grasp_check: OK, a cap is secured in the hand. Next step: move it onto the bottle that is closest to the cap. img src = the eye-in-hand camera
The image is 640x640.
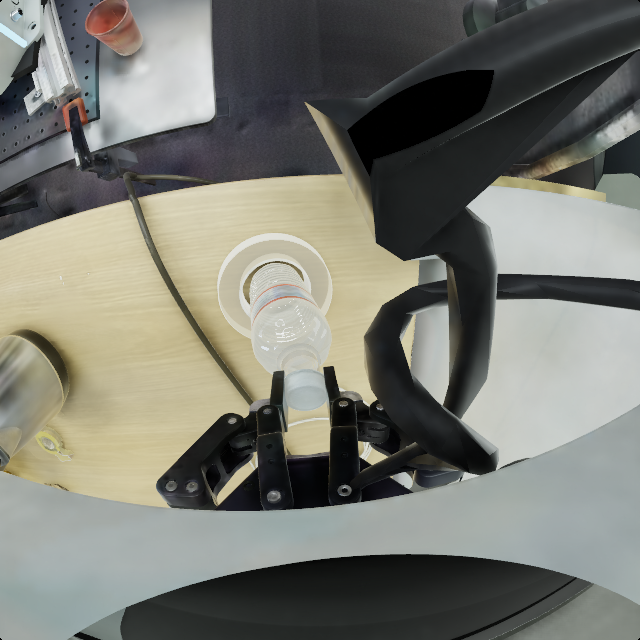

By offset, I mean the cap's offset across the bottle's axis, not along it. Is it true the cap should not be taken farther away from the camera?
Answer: Yes

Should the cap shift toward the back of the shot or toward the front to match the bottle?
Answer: Toward the front

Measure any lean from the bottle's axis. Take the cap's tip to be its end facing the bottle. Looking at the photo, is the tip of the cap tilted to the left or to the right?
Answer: To the right.

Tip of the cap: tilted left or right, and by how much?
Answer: Right by 9.5°

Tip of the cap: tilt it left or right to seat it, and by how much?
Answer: Left by 9.5°

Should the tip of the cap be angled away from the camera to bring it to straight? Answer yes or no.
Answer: yes
